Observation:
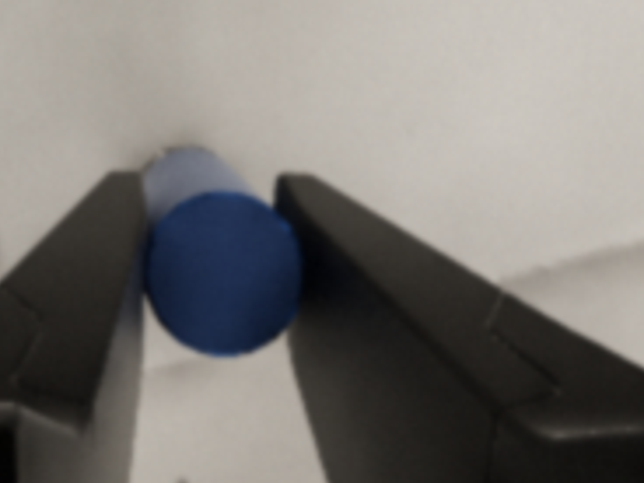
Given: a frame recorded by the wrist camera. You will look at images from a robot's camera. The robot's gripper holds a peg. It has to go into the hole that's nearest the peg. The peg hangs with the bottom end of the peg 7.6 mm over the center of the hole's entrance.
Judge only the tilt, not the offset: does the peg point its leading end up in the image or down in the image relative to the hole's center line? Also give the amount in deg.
Up, 5°

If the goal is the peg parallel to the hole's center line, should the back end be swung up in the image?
Yes

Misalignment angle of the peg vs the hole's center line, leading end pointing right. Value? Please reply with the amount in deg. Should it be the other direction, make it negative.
1

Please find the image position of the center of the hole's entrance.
(186, 197)

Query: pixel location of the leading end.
(190, 200)

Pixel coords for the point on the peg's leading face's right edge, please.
(242, 200)

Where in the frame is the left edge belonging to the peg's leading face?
(138, 200)

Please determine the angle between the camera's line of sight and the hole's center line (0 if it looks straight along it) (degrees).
5°

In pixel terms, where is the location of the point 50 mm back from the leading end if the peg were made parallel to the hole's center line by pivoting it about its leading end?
(228, 224)

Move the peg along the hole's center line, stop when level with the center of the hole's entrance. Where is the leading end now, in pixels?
(186, 198)

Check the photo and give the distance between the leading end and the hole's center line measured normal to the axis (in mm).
0.1 mm
